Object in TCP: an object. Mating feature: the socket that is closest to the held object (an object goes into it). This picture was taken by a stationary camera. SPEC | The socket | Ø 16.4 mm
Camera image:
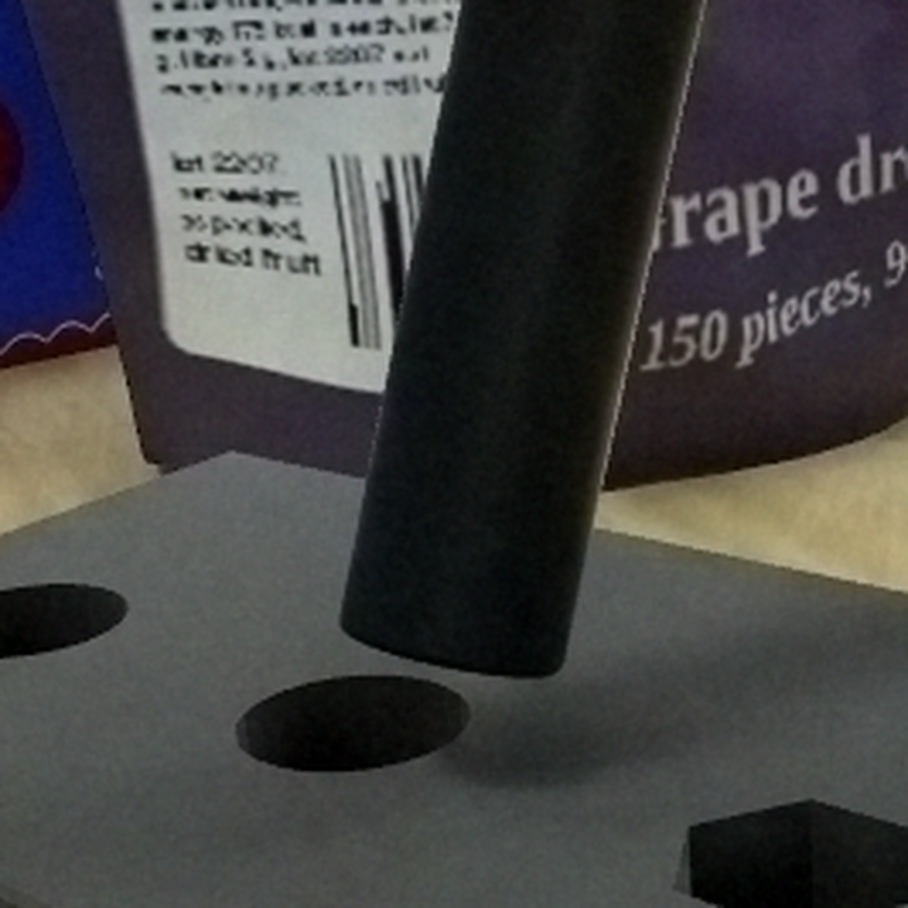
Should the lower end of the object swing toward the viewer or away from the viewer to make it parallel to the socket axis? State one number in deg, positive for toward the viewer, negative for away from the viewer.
-12
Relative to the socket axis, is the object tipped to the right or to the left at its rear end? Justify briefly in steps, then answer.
Lower end at [449, 651]
30 mm back along its center line: [543, 193]
If it were straight, that would be at [411, 192]
The difference has a component of 136.4 px to the right
At about 16.16 px/mm, that's 136.4 / 16.16 = 8.4 mm
Its rear end leans asin(8.4 / 30) = 16° that way, so its lower end points to the left
Answer: right
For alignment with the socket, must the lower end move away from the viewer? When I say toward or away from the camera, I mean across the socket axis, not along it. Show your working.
Lower end at [449, 651], socket at [352, 721]
Gap along the axis ≈ 7.4 mm
Pushed straight in, it lands at [457, 755]
Its miss has a component of 43.5 px toward the viewer
Scale that way ≈ 6.05 px/mm
Offset = 43.5 / 6.05 = 7.2 mm
Answer: yes
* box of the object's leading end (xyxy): [336, 623, 561, 681]
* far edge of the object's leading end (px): [438, 631]
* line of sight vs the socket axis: 66°
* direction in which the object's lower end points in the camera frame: [-0.20, 0.97, 0.13]
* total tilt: 20°
